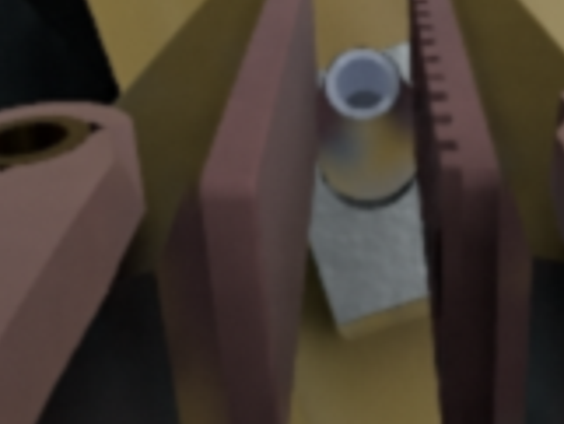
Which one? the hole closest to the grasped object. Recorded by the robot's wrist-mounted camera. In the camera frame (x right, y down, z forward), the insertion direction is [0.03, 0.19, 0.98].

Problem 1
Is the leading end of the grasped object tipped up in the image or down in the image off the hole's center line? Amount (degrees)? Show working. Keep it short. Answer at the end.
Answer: Leading end at (368, 150)
20 mm back along its center line: (363, 99)
If it were straight, that would be at (360, 100)
The difference has a component of 0.8 px up in the image
At about 9.89 px/mm, that's 0.8 / 9.89 = 0.1 mm
Its upper end leans asin(0.1 / 20) = 0° that way
Answer: 0°

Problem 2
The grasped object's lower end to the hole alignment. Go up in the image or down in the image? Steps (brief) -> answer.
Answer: Leading end at (368, 150), hole at (368, 160)
Gap along the axis ≈ 20.5 mm
Pushed straight in, it lands at (374, 188)
Its miss has a component of 28.0 px down in the image
Scale that way ≈ 7.25 px/mm
Offset = 28.0 / 7.25 = 3.9 mm
Answer: Up

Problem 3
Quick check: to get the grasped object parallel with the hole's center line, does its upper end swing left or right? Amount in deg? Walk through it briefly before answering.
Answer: Leading end at (368, 150)
20 mm back along its center line: (363, 99)
If it were straight, that would be at (360, 100)
The difference has a component of 3.7 px right
At about 10.34 px/mm, that's 3.7 / 10.34 = 0.4 mm
Its upper end leans asin(0.4 / 20) = 1° that way, so its leading end points left
Answer: Left, 1°
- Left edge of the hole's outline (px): (318, 160)
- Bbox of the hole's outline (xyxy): [318, 111, 419, 209]
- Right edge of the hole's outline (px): (419, 159)
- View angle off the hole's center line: 14°
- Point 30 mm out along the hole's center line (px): (357, 94)
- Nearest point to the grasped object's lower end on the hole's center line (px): (361, 118)
